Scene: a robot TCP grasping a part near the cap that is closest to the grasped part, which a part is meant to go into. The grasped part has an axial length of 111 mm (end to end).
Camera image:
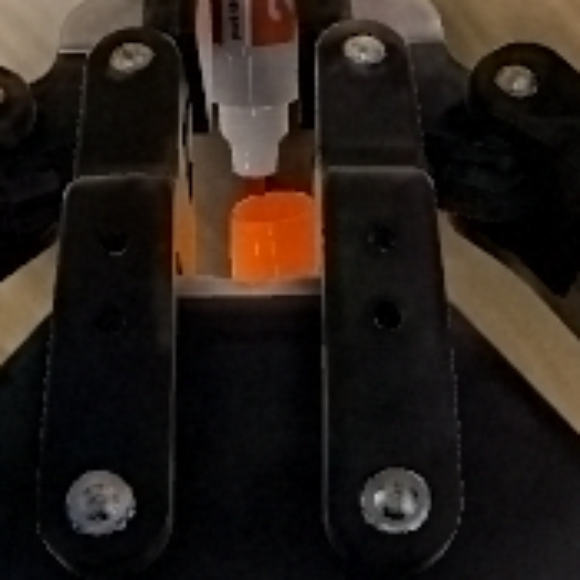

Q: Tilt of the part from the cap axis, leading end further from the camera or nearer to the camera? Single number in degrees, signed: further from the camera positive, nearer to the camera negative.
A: 0
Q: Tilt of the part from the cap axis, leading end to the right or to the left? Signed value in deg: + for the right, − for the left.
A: -6
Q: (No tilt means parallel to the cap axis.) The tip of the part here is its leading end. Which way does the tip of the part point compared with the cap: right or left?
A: Left
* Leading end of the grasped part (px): [255, 199]
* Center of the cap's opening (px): [272, 207]
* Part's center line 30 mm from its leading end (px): [251, 30]
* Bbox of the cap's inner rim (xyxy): [237, 192, 309, 222]
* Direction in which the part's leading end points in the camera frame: [0.05, 0.96, 0.29]
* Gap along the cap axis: 1.7 mm
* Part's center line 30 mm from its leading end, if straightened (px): [231, 32]
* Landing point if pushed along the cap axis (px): [256, 208]
